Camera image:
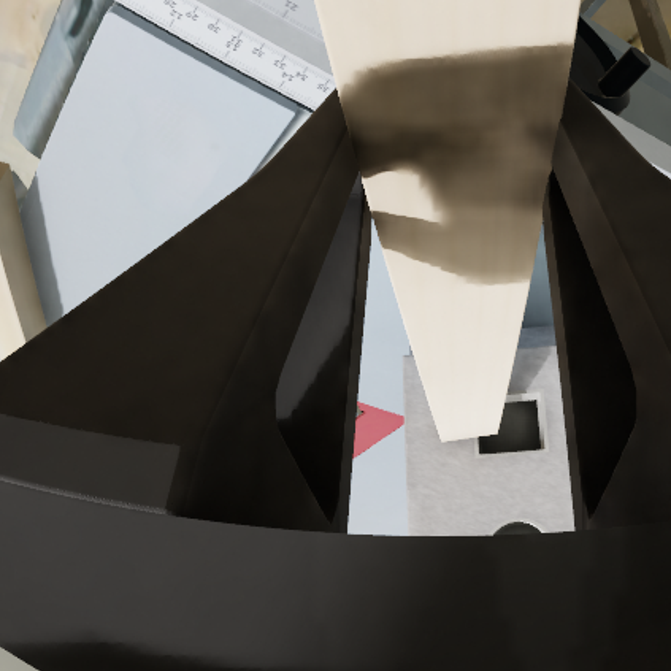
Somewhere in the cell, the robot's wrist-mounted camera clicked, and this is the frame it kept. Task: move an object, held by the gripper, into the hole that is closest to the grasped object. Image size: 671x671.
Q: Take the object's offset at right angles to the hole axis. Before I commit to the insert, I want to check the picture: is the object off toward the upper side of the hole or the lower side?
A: It's off toward the upper side in the picture.

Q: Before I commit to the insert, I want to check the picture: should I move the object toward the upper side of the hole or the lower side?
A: Move it toward the lower side in the picture.

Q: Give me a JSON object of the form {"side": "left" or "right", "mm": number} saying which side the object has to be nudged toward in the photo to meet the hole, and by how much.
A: {"side": "right", "mm": 20.2}

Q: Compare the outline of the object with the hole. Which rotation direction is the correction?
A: Clockwise

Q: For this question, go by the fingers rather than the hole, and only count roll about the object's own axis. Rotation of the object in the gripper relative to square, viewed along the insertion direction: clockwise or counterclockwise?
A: Counterclockwise

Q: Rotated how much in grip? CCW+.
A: +8°

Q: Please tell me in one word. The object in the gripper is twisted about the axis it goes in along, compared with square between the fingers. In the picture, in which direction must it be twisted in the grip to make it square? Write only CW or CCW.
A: CW
